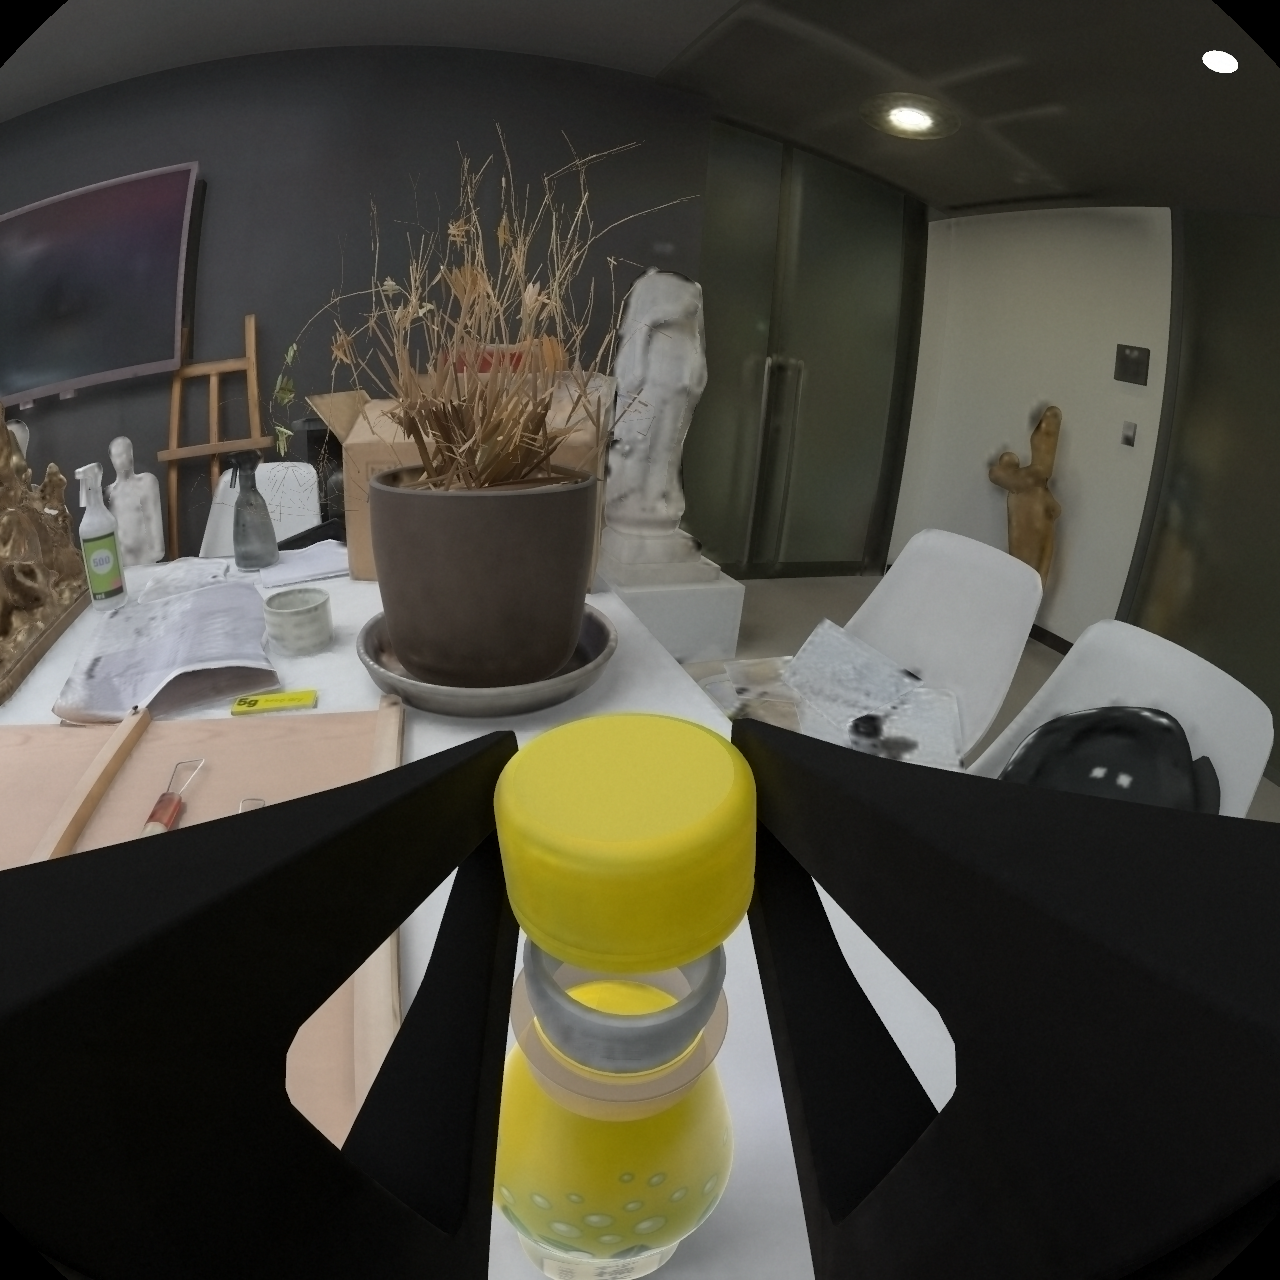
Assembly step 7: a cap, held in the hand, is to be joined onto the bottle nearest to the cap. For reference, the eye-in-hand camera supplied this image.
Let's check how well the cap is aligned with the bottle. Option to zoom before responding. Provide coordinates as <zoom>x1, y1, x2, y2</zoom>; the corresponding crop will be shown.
<zoom>400, 700, 810, 1110</zoom>
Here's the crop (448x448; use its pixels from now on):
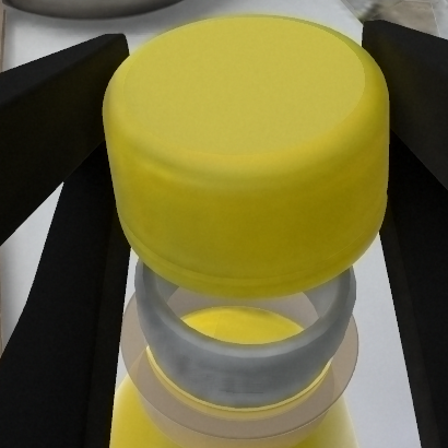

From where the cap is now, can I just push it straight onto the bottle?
No. Swing the cap's upper end 7° to the right, pivoting on its leading end. Move the cap 5 mm toward the viewer. Then push it straight on.
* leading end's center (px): (252, 199)
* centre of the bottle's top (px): (247, 268)
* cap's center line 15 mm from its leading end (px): (245, 98)
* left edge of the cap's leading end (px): (124, 193)
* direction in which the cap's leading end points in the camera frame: [0.04, 0.93, 0.37]
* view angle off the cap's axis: 45°
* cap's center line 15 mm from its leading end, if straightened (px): (262, 101)
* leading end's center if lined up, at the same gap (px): (251, 231)
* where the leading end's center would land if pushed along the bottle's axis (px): (248, 237)
